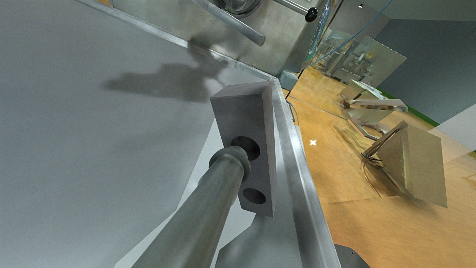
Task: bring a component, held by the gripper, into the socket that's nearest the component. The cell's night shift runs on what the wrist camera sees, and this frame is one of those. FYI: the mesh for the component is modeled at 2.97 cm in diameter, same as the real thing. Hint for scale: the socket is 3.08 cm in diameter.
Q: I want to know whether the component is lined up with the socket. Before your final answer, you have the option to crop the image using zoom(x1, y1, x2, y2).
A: zoom(100, 38, 330, 268)
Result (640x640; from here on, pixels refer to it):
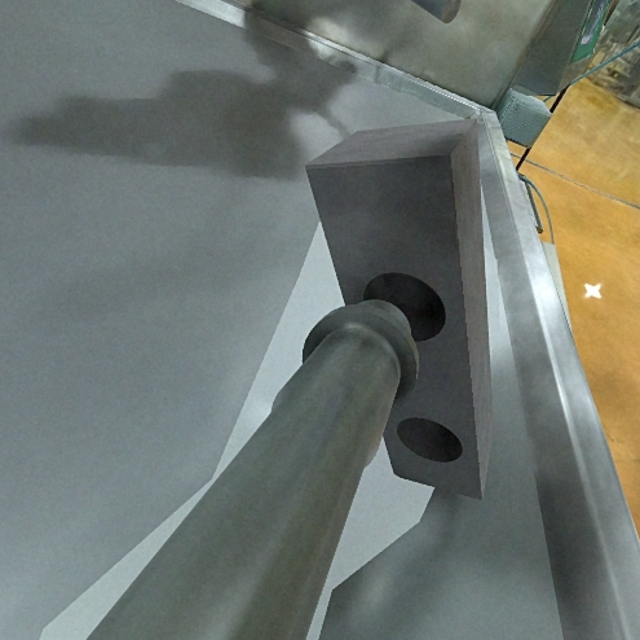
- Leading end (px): (377, 331)
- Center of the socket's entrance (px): (403, 308)
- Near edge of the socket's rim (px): (419, 279)
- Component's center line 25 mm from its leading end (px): (355, 370)
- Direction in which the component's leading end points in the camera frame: [0.20, -0.23, 0.95]
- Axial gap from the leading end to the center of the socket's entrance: 20.3 mm
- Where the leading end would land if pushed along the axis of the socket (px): (399, 292)
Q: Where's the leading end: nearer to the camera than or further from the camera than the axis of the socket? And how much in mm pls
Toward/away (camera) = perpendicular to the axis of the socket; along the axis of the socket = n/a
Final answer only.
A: Nearer, 5.9 mm
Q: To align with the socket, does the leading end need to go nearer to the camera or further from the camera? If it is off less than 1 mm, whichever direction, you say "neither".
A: Further
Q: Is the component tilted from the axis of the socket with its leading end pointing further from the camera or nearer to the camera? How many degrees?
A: Further, 23°
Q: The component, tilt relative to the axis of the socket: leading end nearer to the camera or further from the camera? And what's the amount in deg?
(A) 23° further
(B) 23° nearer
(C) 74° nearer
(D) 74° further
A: A
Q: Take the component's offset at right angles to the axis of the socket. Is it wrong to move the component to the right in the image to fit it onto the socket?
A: No
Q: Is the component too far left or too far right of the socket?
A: left
